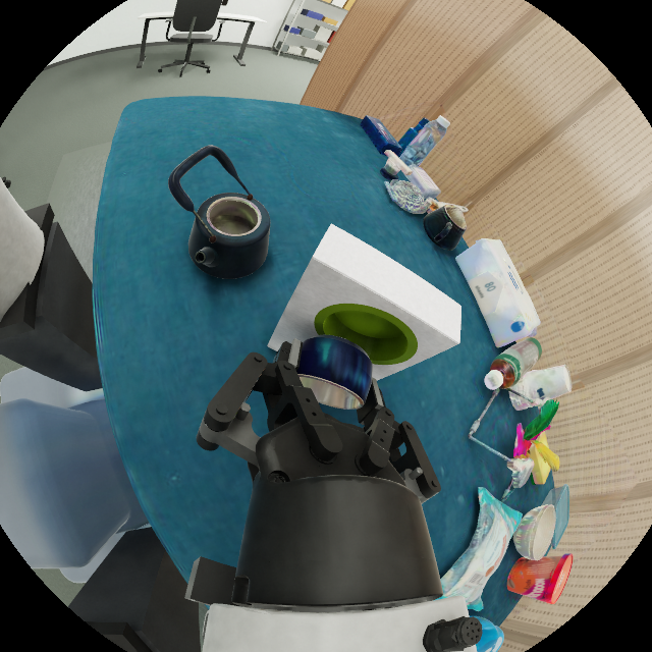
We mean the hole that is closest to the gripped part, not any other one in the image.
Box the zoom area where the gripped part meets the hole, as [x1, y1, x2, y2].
[250, 220, 480, 450]
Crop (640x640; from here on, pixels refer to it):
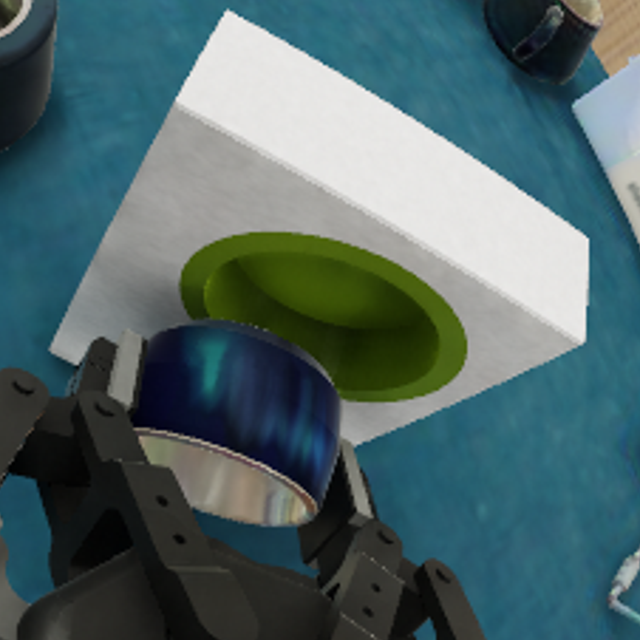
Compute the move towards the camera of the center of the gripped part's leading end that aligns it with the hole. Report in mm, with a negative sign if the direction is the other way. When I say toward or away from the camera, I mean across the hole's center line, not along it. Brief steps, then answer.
Leading end at (247, 366), hole at (319, 329)
Gap along the axis ≈ 7.0 mm
Pushed straight in, it lands at (255, 345)
Its miss has a component of 35.4 px further from the camera
Scale that way ≈ 1.75 px/mm
Offset = 35.4 / 1.75 = 20.2 mm
So: 20.2
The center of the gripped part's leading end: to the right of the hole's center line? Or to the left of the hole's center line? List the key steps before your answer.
Leading end at (247, 366), hole at (319, 329)
Gap along the axis ≈ 7.0 mm
Pushed straight in, it lands at (255, 345)
Its miss has a component of 56.0 px to the left
Scale that way ≈ 3.62 px/mm
Offset = 56.0 / 3.62 = 15.5 mm
So: Left
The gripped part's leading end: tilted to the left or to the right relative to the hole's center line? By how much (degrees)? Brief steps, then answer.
Leading end at (247, 366)
30 mm back along its center line: (214, 461)
If it were straight, that would be at (213, 461)
The difference has a component of 0.7 px to the right
At about 3.74 px/mm, that's 0.7 / 3.74 = 0.2 mm
Its back end leans asin(0.2 / 30) = 0° that way
So: 0°
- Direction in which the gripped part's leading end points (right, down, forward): [0.32, -0.81, 0.50]
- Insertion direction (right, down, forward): [0.33, -0.80, 0.50]
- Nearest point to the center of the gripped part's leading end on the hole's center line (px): (312, 352)
